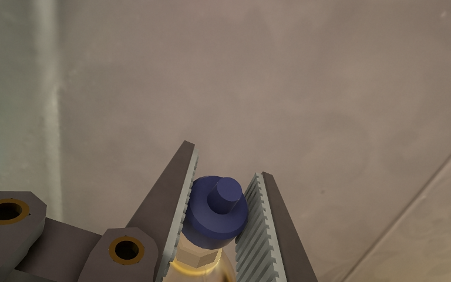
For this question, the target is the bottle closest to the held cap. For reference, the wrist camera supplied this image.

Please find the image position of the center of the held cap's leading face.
[208, 216]

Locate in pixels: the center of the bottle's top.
[199, 233]

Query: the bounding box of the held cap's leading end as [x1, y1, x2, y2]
[177, 188, 238, 249]

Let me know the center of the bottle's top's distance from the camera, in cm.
10.9 cm

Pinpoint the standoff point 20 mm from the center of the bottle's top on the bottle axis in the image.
[210, 196]

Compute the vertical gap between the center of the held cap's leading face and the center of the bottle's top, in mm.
6.4

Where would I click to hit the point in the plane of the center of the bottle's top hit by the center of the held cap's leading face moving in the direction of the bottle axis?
[205, 227]

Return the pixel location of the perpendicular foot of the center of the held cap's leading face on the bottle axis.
[202, 222]

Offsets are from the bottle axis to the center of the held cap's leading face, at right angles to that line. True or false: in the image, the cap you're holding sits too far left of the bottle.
False

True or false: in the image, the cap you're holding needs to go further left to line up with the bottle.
True

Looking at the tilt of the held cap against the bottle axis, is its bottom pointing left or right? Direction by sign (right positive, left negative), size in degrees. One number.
-9

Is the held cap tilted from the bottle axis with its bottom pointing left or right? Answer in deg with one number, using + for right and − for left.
-9

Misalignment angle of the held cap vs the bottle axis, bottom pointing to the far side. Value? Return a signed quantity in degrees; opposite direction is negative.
15

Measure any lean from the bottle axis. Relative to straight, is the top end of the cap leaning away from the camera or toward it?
It leans 15 degrees toward the camera.

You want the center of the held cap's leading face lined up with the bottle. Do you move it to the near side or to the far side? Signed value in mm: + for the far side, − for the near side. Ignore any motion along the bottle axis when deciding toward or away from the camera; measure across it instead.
-3.9

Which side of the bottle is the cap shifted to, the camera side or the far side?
The far side, 3.9 mm.
